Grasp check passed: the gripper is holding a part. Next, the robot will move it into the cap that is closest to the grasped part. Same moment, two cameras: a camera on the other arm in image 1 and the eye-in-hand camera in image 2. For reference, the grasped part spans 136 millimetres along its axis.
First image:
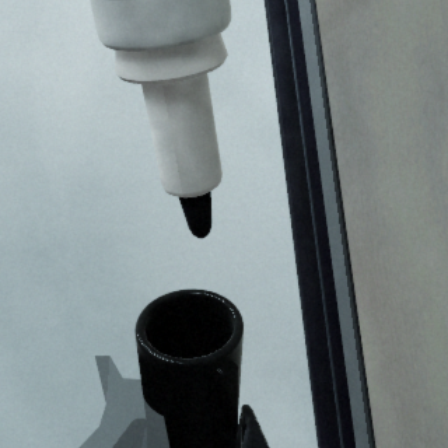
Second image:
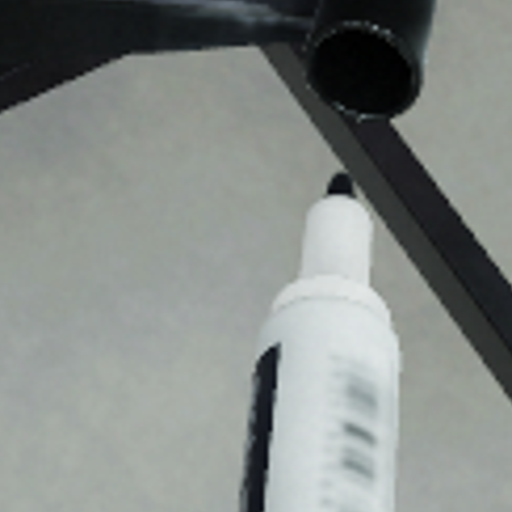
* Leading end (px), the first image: [202, 237]
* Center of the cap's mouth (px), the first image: [189, 323]
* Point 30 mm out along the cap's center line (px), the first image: [185, 122]
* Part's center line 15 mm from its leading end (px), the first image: [182, 126]
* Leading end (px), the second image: [342, 175]
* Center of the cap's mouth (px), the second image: [361, 74]
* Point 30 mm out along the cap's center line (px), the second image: [313, 277]
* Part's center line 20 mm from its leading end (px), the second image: [332, 301]
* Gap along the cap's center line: 13.6 mm
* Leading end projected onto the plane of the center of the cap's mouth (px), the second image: [363, 87]
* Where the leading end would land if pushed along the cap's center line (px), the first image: [203, 320]

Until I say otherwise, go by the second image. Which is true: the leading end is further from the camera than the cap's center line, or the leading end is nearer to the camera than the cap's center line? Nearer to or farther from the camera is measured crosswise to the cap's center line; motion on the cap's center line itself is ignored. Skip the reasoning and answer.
Further

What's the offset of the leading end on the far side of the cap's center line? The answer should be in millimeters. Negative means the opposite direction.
+1.8

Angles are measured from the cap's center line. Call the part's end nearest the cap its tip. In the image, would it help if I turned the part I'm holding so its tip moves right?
Yes

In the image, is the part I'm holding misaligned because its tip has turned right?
No

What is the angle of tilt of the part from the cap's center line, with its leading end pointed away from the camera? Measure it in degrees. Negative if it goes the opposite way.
+8
